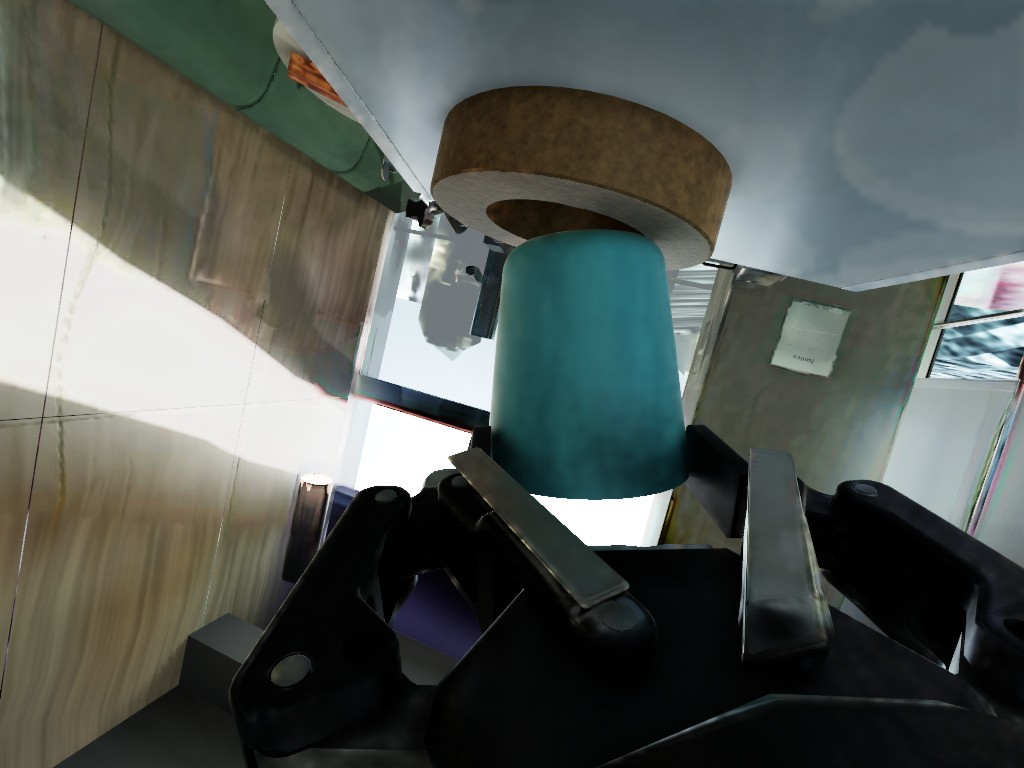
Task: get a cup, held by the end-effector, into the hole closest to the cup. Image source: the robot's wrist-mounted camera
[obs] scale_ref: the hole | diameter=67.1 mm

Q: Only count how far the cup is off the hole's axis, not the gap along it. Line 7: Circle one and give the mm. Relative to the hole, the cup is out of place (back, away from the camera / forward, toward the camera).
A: Forward, toward the camera, 16 mm
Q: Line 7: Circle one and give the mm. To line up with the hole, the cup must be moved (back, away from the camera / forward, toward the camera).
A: Back, away from the camera, 16 mm
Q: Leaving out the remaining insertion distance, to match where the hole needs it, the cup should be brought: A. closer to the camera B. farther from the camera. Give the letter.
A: B
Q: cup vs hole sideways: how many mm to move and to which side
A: 6 mm, left
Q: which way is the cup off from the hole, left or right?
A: right
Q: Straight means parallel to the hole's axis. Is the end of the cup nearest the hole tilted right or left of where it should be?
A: left
